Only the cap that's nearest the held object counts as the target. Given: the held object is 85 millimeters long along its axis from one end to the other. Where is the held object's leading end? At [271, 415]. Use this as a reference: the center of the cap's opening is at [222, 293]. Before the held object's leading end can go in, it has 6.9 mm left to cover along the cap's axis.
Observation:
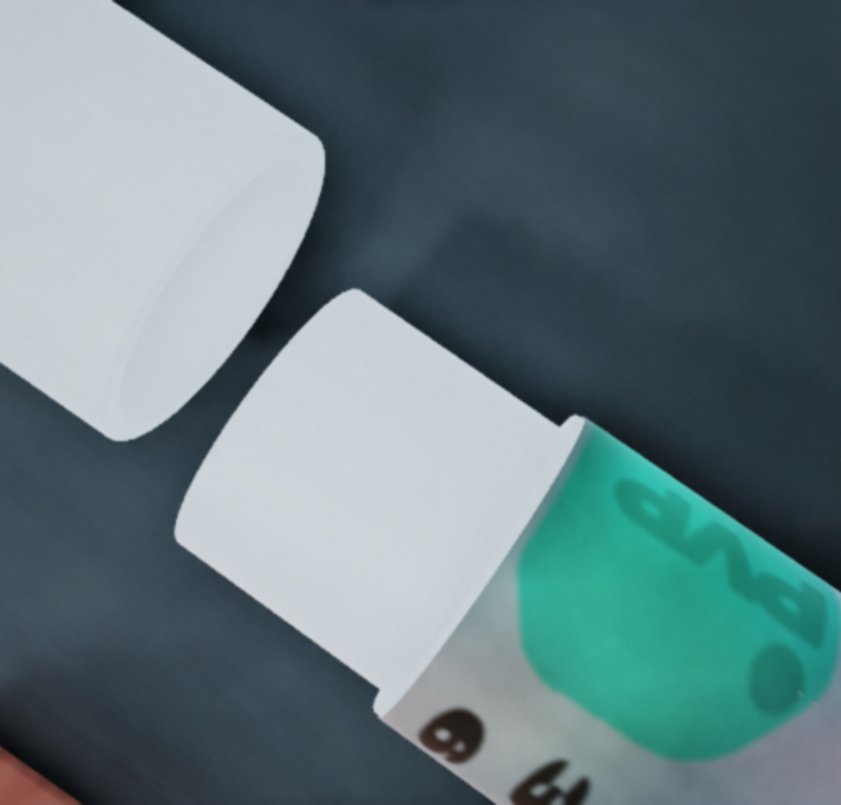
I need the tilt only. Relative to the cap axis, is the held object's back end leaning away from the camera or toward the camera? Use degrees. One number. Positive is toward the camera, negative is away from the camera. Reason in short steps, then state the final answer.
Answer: If it were straight, the held object would be seen about 80° from end-on
It's seen about 80° from end-on
Its back end leans 80 - 80 = 0°
Answer: 0
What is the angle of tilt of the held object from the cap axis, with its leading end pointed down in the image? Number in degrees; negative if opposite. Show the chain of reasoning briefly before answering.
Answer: Leading end at [271, 415]
30 mm back along its center line: [652, 684]
If it were straight, that would be at [654, 678]
The difference has a component of 5.9 px down in the image
At about 15.73 px/mm, that's 5.9 / 15.73 = 0.4 mm
Its back end leans asin(0.4 / 30) = 1° that way, so its leading end points up in the image
Answer: -1
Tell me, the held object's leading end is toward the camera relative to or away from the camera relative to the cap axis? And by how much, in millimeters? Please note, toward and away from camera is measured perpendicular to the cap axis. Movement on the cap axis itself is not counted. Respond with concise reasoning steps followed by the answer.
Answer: Leading end at [271, 415], cap at [222, 293]
Gap along the axis ≈ 6.9 mm
Pushed straight in, it lands at [186, 356]
Its miss has a component of 6.2 px away from the camera
Scale that way ≈ 4.22 px/mm
Offset = 6.2 / 4.22 = 1.5 mm
Answer: away, 1.5 mm
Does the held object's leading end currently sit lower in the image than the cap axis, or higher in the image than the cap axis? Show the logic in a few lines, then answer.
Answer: Leading end at [271, 415], cap at [222, 293]
Gap along the axis ≈ 6.9 mm
Pushed straight in, it lands at [186, 356]
Its miss has a component of 73.0 px down in the image
Scale that way ≈ 15.19 px/mm
Offset = 73.0 / 15.19 = 4.8 mm
Answer: lower
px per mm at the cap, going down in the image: 15.3
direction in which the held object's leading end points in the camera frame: [-0.82, -0.57, 0.08]
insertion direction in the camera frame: [-0.83, -0.56, 0.07]
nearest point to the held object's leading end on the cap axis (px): [309, 352]
